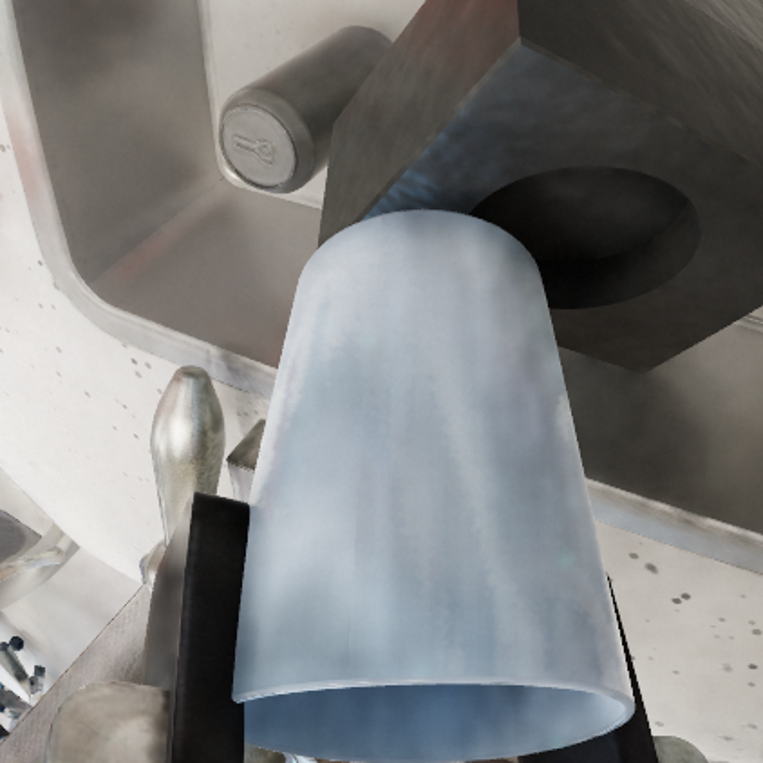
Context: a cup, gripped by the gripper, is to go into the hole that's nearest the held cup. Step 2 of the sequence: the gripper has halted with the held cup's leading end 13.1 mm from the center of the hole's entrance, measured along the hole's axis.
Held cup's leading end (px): [419, 295]
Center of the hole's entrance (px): [580, 246]
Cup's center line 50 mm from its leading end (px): [431, 609]
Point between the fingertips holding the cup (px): [393, 547]
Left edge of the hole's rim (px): [456, 248]
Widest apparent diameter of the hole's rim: 244 px
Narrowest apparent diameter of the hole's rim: 141 px
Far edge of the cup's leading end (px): [430, 368]
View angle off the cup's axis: 49°
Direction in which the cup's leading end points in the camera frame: [-0.01, -0.74, 0.67]
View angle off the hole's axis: 55°
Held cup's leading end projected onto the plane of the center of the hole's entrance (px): [422, 226]
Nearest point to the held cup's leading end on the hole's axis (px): [585, 314]
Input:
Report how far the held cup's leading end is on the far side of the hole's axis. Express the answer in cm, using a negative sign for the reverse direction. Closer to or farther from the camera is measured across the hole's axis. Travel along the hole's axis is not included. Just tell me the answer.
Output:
-0.65
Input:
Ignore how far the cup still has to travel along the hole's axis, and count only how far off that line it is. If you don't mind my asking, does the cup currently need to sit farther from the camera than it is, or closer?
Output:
farther
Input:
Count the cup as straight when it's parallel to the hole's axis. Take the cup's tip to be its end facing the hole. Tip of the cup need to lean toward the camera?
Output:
Yes
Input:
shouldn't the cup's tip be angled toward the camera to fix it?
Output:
yes
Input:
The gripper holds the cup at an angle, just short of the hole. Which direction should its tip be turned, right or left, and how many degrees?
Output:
Right, 5 degrees
